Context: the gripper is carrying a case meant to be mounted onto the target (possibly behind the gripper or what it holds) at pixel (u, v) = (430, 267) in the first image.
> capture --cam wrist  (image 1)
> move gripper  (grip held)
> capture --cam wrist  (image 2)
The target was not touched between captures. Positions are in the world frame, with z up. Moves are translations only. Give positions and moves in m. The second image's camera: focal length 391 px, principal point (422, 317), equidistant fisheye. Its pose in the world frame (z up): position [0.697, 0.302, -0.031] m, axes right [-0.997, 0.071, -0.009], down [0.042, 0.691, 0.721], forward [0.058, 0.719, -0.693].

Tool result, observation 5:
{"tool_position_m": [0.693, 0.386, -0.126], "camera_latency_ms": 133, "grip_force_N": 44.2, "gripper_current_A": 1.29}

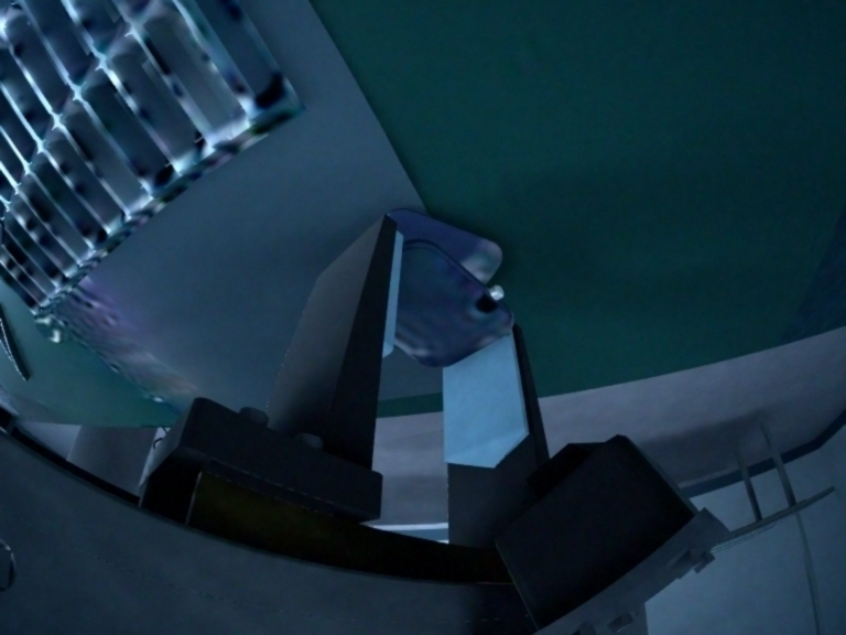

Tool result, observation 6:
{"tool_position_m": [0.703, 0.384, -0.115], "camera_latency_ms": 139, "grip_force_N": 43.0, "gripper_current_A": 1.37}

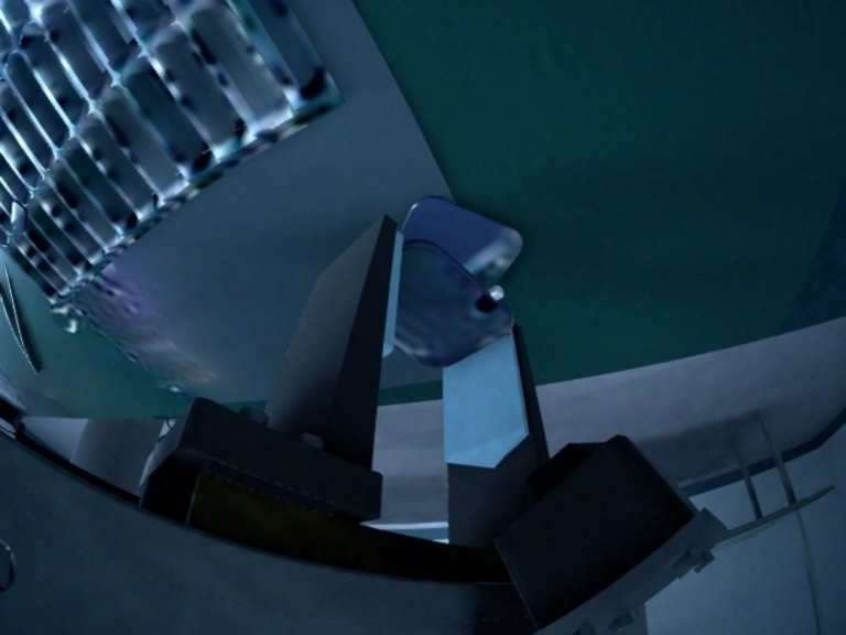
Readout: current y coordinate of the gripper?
0.384
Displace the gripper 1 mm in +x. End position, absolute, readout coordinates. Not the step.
[0.704, 0.384, -0.115]
